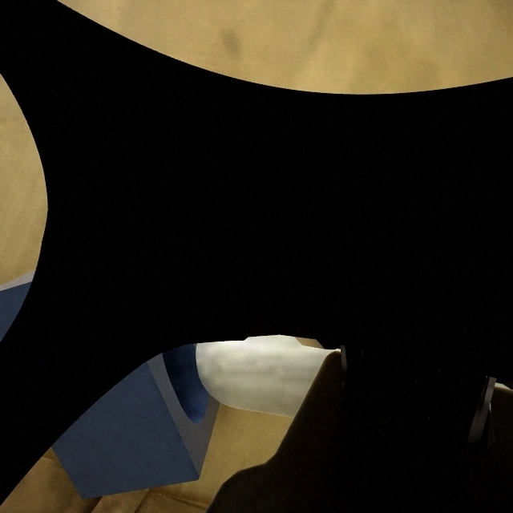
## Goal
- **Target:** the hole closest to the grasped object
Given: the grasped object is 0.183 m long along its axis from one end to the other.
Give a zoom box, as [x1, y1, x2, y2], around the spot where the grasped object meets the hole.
[140, 250, 350, 460]
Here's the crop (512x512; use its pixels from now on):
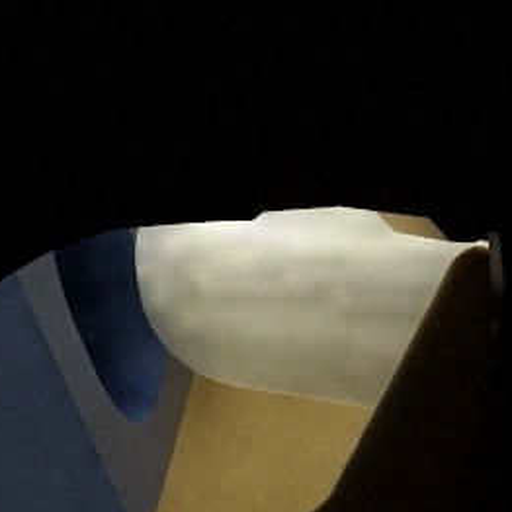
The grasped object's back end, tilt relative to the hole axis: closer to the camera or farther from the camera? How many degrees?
Closer, 1.6°
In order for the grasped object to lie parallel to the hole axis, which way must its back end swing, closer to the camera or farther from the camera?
Farther
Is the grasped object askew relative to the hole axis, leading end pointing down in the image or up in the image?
Up
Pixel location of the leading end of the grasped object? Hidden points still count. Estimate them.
(142, 258)
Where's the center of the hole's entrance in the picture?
(112, 290)
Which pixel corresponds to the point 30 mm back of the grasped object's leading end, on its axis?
(376, 285)
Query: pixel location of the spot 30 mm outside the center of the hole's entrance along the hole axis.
(339, 238)
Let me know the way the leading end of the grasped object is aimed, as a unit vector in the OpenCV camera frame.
[-0.96, -0.03, 0.27]
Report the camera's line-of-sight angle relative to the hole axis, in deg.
64.8°
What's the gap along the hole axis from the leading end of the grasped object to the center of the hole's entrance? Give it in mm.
4.6 mm
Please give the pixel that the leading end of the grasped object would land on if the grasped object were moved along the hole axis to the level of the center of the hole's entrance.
(109, 266)
